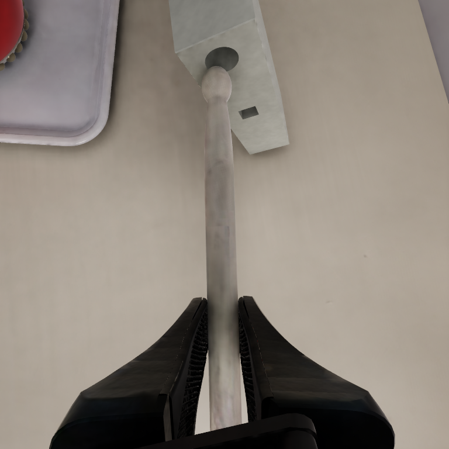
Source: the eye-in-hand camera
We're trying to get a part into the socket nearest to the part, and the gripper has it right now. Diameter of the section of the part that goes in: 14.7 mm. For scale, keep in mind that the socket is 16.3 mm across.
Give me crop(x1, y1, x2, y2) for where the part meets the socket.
crop(100, 0, 270, 170)
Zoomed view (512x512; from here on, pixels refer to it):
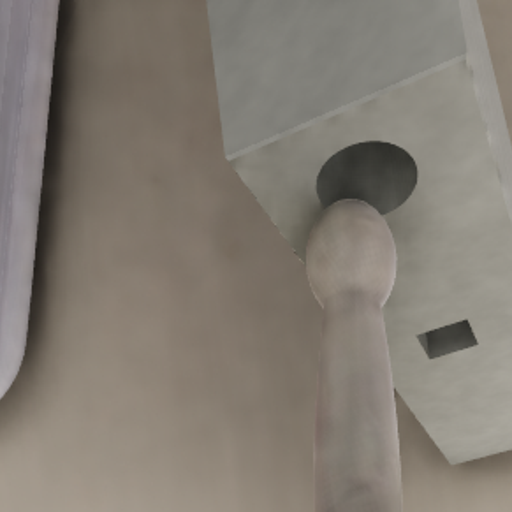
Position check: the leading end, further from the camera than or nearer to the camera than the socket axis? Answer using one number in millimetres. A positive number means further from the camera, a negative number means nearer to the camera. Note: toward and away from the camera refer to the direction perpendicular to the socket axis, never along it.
3.9
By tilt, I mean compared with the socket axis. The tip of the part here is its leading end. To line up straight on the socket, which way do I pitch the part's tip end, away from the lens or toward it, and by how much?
Away from the lens, 2°
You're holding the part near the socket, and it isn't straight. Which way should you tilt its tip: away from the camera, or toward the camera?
away
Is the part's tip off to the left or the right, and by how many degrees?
The right, 6°
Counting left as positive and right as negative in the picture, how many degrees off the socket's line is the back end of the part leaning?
6°
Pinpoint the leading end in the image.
(350, 206)
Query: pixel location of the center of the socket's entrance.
(366, 182)
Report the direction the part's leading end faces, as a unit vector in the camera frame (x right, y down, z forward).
[-0.03, -1.00, 0.08]
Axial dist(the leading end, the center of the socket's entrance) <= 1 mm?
Yes
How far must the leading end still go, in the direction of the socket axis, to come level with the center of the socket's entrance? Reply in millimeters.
0.5 mm
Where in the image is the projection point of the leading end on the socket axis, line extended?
(367, 185)
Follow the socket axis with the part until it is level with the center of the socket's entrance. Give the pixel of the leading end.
(349, 203)
